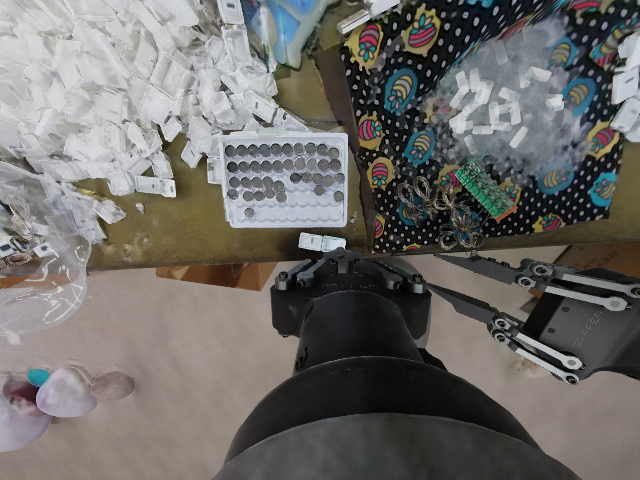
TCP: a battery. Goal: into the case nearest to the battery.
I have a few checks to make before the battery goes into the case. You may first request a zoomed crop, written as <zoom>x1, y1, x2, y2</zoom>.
<zoom>290, 210, 390, 310</zoom>
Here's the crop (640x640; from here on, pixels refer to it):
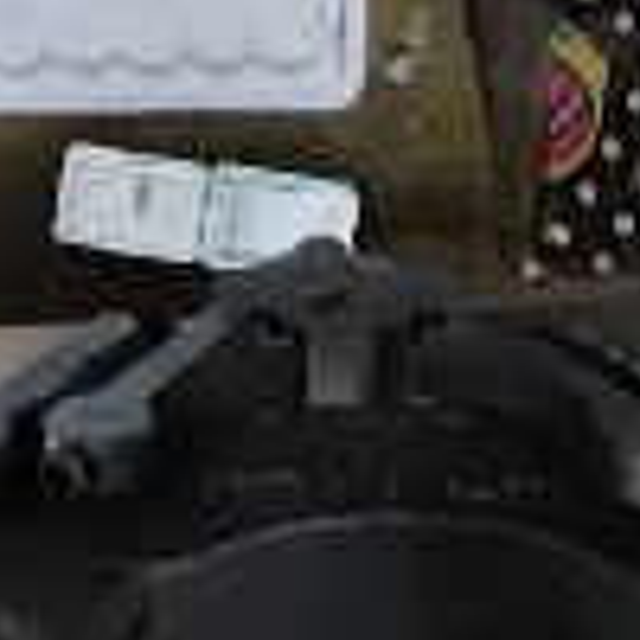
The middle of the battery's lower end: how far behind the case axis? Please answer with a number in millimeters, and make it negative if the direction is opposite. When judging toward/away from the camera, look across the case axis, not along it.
+2.7
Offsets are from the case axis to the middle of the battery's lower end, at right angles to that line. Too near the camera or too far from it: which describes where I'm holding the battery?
Too far from it.
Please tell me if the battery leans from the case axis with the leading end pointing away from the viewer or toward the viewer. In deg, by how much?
Unclear from this view: somewhere between 77° toward and 6° away. A closer look or another angle would help.
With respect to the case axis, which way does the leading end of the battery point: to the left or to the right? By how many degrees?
Unclear from this view: somewhere between 71° left and 11° right. A closer look or another angle would help.
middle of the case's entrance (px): x=278, y=231
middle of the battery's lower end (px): x=320, y=260
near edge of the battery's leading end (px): x=316, y=231
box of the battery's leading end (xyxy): [287, 231, 352, 288]
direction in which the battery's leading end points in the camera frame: [0.05, -0.39, 0.92]
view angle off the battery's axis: 26°
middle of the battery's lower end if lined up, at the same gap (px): x=280, y=250
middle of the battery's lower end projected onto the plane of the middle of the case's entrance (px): x=316, y=240
